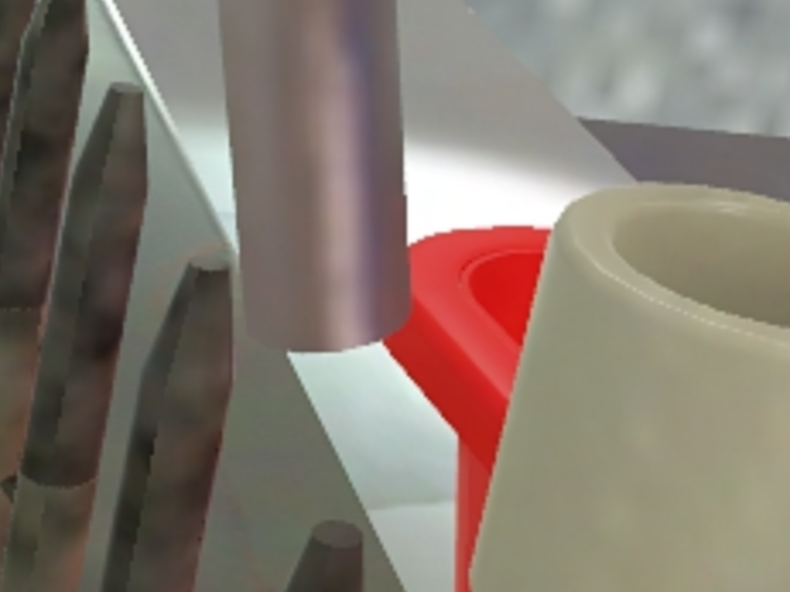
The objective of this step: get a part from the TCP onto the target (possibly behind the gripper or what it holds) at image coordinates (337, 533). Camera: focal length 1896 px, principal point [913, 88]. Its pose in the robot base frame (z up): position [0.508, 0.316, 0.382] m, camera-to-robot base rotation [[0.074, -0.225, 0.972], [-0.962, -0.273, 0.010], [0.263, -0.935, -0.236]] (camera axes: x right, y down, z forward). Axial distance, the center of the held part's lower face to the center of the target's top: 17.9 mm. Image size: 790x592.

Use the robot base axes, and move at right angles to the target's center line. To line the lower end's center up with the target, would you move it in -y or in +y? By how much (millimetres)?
3.9 mm -y
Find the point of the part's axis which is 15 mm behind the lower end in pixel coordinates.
[316, 130]
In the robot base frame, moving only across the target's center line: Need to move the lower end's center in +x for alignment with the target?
yes
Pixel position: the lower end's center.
[328, 315]
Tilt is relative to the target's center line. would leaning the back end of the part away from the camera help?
yes
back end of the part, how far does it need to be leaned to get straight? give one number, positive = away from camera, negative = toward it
+3.4°
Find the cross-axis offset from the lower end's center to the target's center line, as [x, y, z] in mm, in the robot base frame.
[0.9, -3.9, 0.0]
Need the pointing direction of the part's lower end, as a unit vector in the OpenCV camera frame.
[-0.04, 0.94, 0.34]
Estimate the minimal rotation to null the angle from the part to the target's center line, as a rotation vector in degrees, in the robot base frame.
[12, 7, 0]
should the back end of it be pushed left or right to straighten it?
right
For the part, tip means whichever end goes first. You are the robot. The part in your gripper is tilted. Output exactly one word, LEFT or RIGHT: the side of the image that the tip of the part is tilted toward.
RIGHT
